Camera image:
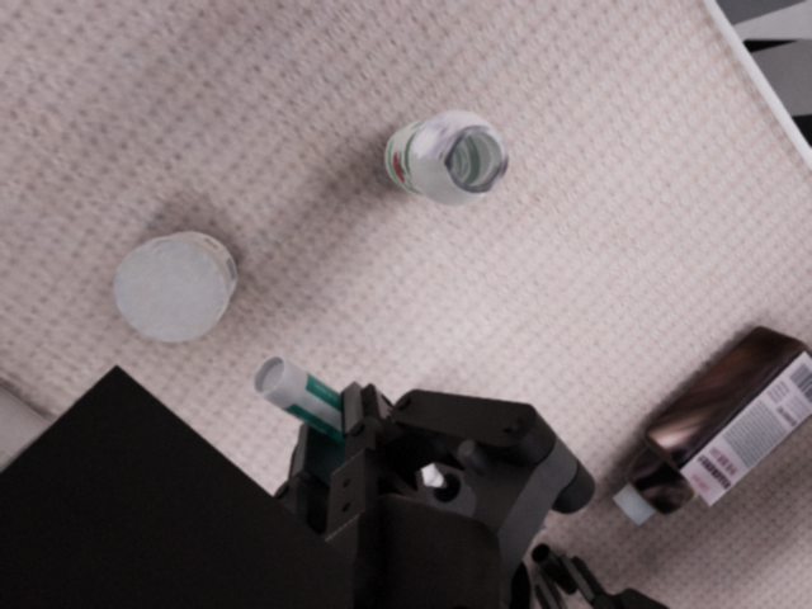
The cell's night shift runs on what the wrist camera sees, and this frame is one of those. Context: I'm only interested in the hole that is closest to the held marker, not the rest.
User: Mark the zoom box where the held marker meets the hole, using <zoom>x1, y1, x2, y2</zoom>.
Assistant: <zoom>360, 420, 490, 550</zoom>
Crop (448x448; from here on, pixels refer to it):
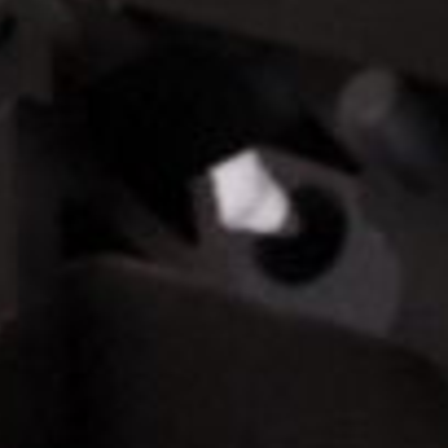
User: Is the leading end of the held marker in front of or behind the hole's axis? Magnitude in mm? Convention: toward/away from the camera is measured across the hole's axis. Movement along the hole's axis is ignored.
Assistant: in front, 0.7 mm
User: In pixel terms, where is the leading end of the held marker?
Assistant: (294,226)
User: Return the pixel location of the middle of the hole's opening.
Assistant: (296,228)
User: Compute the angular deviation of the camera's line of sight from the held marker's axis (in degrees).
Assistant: 33°
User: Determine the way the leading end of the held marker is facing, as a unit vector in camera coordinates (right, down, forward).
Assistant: [0.53, 0.54, 0.65]
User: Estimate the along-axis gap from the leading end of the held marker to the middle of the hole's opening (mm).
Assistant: 2.2 mm
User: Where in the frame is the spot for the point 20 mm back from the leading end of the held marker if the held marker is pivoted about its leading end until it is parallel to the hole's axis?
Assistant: (232,185)
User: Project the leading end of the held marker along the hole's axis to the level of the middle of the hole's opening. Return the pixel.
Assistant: (300,230)
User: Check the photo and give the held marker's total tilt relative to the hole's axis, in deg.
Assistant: 3°
